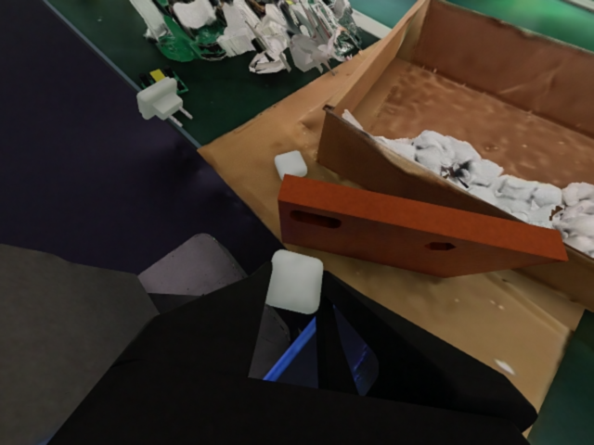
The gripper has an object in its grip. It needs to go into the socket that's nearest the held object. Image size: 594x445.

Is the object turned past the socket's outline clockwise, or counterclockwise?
clockwise
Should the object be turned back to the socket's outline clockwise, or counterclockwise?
counterclockwise
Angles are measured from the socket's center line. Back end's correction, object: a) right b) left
b
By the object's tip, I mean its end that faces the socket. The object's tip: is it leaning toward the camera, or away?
away
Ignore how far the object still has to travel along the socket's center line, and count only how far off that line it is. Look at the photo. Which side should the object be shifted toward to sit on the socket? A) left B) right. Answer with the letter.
B
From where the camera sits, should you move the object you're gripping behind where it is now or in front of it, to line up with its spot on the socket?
In front
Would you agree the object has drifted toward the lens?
No
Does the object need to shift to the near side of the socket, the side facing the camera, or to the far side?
near
